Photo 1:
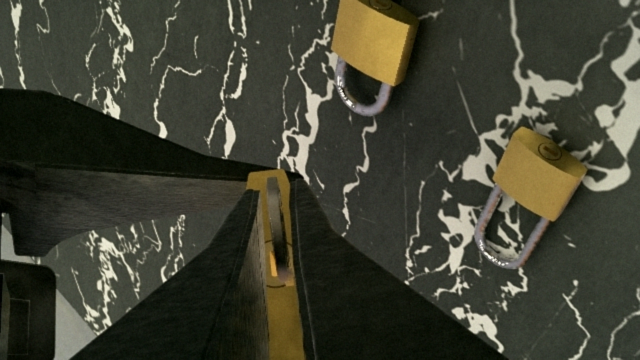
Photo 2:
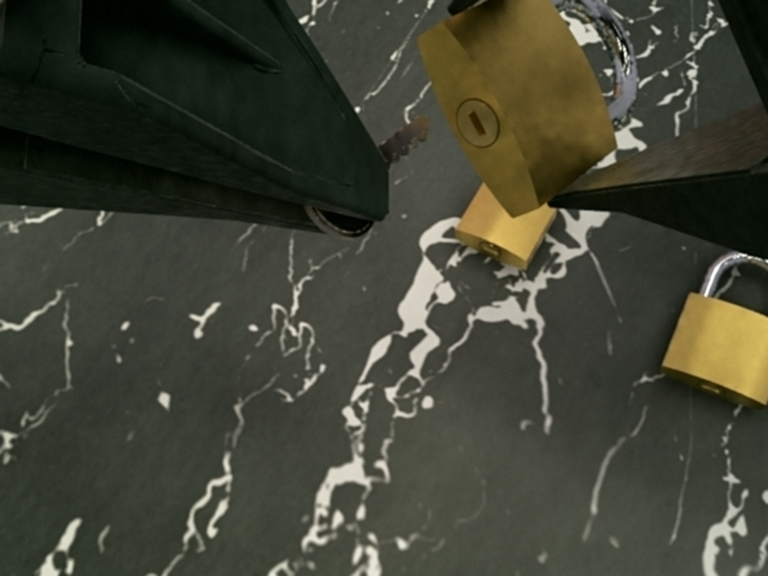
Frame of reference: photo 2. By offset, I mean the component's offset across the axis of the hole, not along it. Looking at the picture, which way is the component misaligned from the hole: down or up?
Up
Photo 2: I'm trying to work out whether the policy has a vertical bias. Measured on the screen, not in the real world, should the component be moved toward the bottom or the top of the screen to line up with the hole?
Bottom
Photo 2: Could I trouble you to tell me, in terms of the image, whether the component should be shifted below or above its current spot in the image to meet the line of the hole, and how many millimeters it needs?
Below, 6 mm
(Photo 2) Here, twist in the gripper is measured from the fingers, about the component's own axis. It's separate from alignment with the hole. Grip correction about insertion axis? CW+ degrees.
+4.8°
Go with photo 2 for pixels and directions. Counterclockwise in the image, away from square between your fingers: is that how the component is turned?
Yes
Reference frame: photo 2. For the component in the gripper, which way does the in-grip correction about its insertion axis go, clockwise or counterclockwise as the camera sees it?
clockwise
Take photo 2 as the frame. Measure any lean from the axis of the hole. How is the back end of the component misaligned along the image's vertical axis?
Tilted down
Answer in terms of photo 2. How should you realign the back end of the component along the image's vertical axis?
Tilt it up
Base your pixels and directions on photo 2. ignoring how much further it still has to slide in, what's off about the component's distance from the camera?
it's too far
